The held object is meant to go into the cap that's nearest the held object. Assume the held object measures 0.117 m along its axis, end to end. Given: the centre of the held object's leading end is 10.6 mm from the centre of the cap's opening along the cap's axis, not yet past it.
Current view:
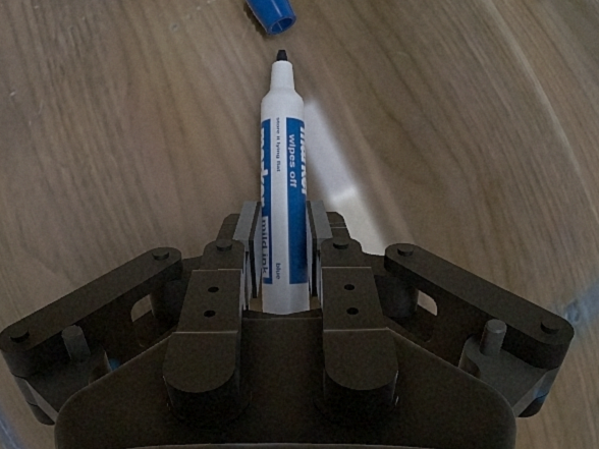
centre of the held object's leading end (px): (280, 48)
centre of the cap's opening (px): (282, 25)
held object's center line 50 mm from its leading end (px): (281, 156)
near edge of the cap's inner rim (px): (279, 20)
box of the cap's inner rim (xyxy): [271, 18, 292, 32]
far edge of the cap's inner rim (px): (284, 29)
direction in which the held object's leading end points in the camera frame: [-0.02, -0.97, 0.22]
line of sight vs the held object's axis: 60.9°
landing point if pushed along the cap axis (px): (270, 30)
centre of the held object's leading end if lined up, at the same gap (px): (292, 43)

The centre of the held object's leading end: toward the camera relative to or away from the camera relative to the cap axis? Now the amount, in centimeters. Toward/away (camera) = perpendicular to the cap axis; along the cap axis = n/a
toward, 0.15 cm

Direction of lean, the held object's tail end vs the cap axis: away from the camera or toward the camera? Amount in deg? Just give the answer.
toward, 10.8°

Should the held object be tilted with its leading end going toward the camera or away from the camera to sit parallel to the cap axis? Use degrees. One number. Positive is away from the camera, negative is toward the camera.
-10.8

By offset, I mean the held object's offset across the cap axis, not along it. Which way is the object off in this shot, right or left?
It's off to the left.

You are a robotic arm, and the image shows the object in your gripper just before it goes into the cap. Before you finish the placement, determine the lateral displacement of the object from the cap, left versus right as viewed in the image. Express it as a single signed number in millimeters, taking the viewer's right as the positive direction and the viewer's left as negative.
-5.6 mm

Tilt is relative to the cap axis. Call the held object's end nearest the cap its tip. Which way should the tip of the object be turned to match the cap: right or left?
Left

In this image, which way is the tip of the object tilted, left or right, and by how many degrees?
Right, 24.3 degrees
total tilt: 26.5°
